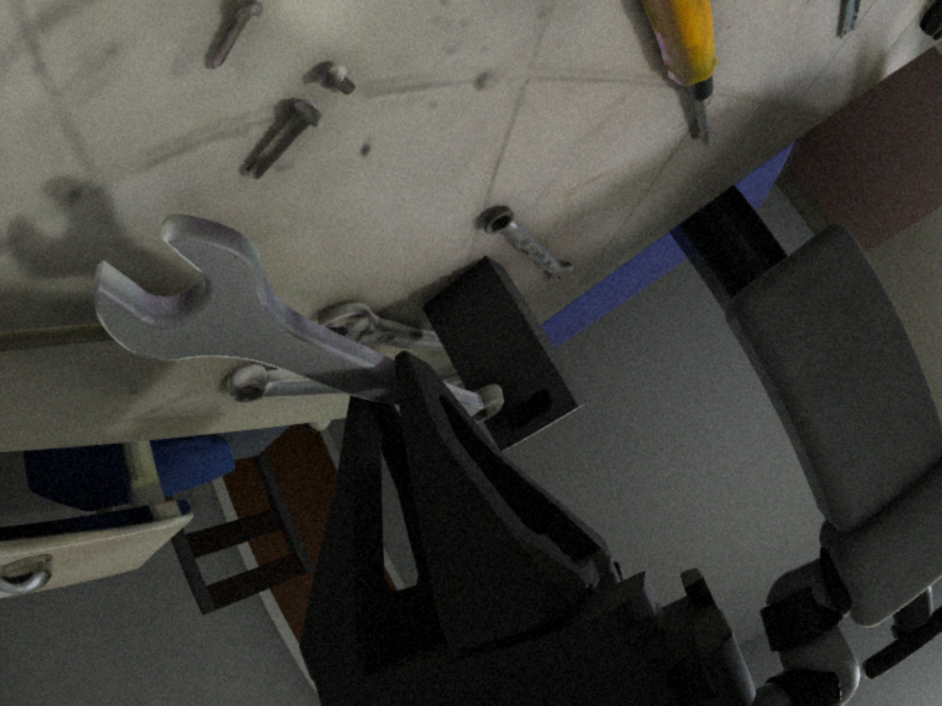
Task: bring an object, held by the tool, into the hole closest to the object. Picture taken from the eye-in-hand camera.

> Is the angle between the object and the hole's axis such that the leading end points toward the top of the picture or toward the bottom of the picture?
down
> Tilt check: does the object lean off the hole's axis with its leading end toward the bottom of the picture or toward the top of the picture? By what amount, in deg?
13 deg down
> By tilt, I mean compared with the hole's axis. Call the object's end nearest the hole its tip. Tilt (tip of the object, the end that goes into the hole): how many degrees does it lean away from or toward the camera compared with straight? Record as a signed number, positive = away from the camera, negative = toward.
6°
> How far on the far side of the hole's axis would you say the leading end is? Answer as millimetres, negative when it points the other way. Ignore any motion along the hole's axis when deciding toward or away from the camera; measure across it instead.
+16
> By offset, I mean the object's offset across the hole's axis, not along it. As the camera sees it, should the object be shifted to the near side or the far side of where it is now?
the near side
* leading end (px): (488, 409)
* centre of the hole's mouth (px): (527, 409)
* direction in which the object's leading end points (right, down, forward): [0.40, 0.27, 0.88]
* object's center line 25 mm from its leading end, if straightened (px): (463, 415)
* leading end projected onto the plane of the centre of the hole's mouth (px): (494, 408)
